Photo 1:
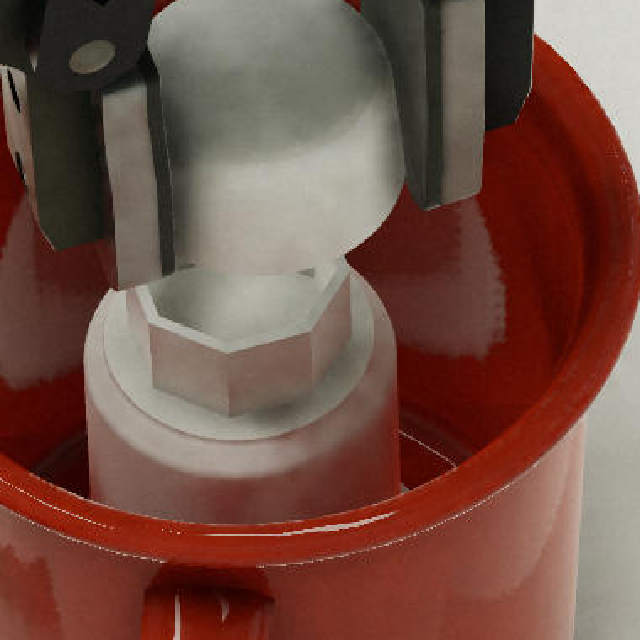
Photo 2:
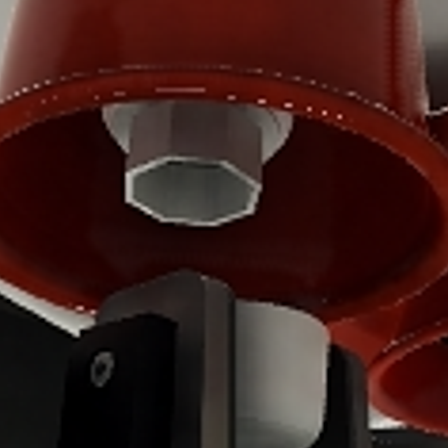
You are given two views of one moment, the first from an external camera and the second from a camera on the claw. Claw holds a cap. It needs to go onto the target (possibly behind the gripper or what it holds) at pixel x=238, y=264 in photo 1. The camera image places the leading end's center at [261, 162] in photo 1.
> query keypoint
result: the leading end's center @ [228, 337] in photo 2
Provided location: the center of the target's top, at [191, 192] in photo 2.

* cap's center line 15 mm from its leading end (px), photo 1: [256, 74]
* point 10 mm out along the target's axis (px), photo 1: [236, 209]
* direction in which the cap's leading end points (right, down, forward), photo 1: [0.06, 0.62, 0.79]
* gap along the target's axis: 30 mm
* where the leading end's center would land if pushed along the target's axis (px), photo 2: [235, 175]
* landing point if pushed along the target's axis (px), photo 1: [267, 330]

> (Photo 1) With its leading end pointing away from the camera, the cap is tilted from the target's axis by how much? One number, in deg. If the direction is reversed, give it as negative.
+1

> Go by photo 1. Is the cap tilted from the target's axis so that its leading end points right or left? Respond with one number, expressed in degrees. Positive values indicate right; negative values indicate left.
+1

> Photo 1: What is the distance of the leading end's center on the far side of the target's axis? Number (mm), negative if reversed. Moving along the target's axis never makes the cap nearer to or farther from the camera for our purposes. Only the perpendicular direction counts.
-10

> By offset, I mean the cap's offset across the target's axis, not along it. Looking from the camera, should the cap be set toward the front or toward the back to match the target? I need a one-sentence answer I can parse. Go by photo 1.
It should be set toward the back.

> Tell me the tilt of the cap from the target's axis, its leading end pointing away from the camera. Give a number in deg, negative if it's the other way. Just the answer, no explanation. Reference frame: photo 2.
0
